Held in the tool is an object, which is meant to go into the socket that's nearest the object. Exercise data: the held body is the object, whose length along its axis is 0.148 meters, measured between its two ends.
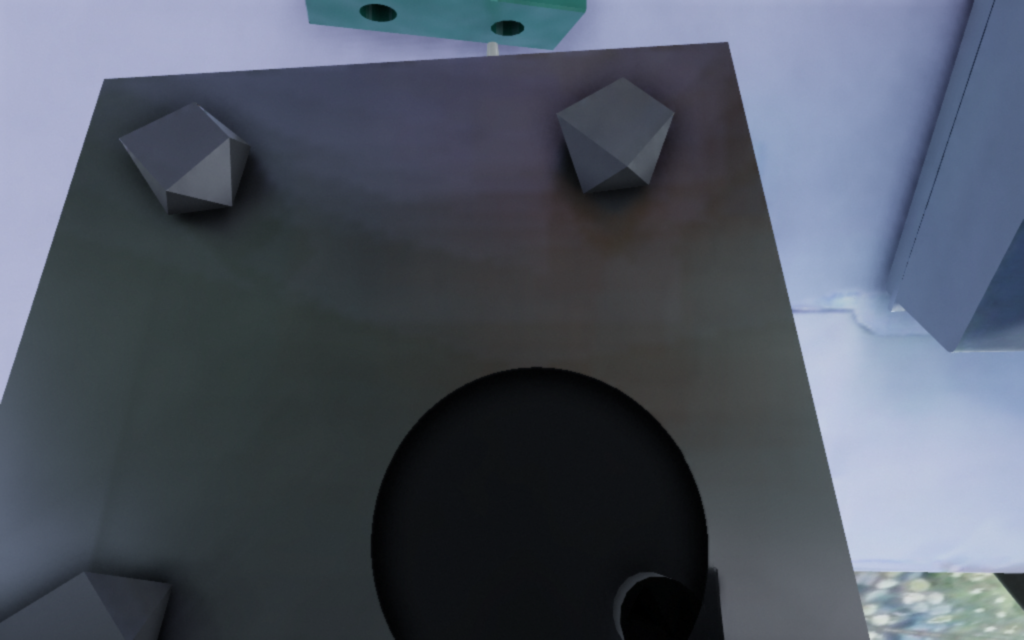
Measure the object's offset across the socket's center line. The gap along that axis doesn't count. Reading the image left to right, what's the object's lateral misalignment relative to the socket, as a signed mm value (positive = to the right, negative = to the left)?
-3.0 mm
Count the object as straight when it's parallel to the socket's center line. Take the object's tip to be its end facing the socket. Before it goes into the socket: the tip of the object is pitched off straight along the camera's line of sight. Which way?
Away from the lens
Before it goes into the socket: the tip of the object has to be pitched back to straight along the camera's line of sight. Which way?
Toward the lens
